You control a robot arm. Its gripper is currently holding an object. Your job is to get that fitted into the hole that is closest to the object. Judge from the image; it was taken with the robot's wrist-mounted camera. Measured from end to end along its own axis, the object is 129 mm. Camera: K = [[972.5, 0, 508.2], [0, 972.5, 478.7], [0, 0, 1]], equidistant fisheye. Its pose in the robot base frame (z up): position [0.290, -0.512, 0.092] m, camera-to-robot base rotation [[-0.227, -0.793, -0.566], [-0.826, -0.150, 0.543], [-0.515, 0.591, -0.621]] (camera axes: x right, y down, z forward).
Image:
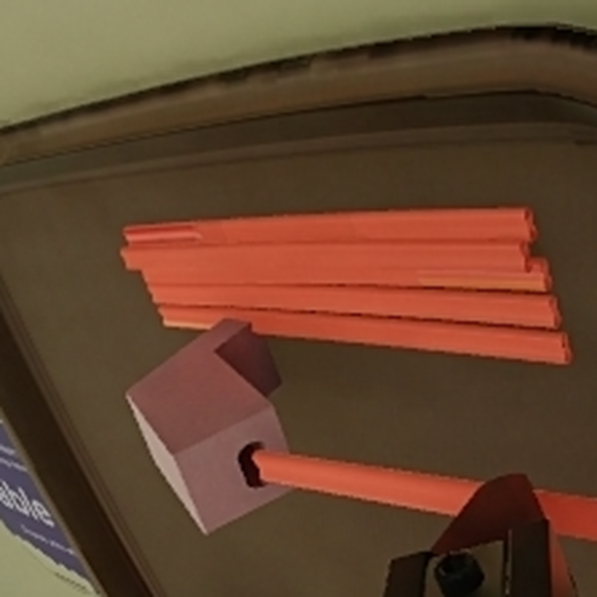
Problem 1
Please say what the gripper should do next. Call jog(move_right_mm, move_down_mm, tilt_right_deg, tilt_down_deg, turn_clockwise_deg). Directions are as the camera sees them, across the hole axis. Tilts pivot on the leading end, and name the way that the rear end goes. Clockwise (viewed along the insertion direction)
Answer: jog(0.7, 2.3, -16, 12, 0)
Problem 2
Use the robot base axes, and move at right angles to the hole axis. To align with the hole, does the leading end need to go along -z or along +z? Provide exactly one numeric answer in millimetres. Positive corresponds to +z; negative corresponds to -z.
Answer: 0.0
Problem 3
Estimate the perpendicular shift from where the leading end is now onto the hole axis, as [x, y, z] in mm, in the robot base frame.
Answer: [-2.4, 0.0, 0.0]
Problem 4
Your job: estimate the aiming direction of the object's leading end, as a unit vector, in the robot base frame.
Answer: [-0.12, 0.99, -0.09]
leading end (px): (261, 465)
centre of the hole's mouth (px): (257, 464)
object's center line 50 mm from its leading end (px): (431, 493)
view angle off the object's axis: 34 deg
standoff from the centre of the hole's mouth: 5.5 mm
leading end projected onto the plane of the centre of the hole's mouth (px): (252, 455)
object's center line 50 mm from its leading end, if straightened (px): (370, 578)
